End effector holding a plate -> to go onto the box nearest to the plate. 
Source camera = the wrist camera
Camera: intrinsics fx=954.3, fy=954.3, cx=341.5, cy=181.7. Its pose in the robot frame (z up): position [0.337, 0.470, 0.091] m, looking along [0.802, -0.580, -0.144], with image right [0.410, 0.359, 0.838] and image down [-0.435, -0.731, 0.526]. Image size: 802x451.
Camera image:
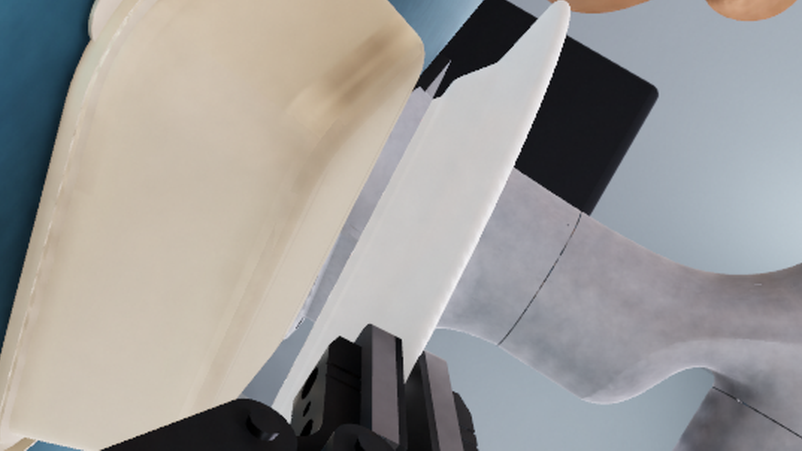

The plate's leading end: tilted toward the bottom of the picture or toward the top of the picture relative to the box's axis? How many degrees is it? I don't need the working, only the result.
5 degrees down
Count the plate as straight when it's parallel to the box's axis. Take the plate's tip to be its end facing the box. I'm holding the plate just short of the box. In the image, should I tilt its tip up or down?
Up
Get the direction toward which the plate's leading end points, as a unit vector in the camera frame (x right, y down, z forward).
[-0.88, -0.46, 0.04]
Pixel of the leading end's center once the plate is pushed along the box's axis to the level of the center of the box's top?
[302, 267]
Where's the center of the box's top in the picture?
[302, 268]
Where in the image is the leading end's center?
[334, 287]
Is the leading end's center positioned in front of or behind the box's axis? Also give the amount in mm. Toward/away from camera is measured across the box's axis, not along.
Unclear from this view: somewhere between 4.0 mm in front and 11.0 mm behind. I'd look again from closer, or from another side.
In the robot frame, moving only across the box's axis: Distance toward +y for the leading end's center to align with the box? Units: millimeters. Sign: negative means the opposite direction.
-0.1
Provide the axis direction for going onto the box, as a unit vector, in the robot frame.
[0.00, 0.00, -1.00]
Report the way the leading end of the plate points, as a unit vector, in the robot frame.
[-0.13, 0.00, -0.99]
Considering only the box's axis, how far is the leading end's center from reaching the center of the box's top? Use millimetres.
11.2 mm
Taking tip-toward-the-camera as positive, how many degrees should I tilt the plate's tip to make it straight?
-5 degrees
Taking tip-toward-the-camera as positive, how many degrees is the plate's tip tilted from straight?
5 degrees
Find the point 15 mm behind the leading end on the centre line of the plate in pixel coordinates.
[378, 311]
